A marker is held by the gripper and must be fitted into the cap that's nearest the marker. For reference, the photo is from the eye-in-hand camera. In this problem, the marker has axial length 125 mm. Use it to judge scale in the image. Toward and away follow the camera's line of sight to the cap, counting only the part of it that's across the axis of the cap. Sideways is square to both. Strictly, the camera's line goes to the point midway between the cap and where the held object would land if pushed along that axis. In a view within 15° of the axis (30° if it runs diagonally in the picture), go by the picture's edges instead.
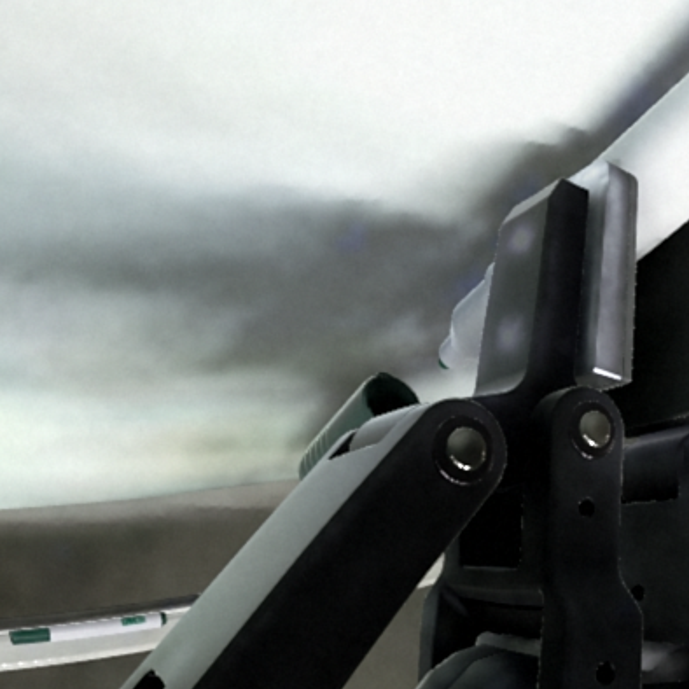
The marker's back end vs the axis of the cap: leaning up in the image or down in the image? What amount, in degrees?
2° down
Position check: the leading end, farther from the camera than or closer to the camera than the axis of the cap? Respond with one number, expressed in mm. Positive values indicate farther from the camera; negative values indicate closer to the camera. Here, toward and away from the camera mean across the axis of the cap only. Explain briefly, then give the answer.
Leading end at (442, 364), cap at (394, 403)
Gap along the axis ≈ 18.0 mm
Pushed straight in, it lands at (404, 403)
Its miss has a component of 7.0 px farther from the camera
Scale that way ≈ 2.88 px/mm
Offset = 7.0 / 2.88 = 2.4 mm
Answer: 2.4
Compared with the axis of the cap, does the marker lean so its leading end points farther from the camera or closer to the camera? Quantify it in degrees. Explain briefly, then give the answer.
If it were straight, the marker would be seen about 49° from end-on
It's seen about 43° from end-on
Its back end leans 49 - 43 = 6° closer to the camera, so its leading end points farther from the camera
Answer: 6° farther
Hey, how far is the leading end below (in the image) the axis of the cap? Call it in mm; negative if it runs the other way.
1.8
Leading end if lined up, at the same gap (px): (432, 364)
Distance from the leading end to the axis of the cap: 3.0 mm
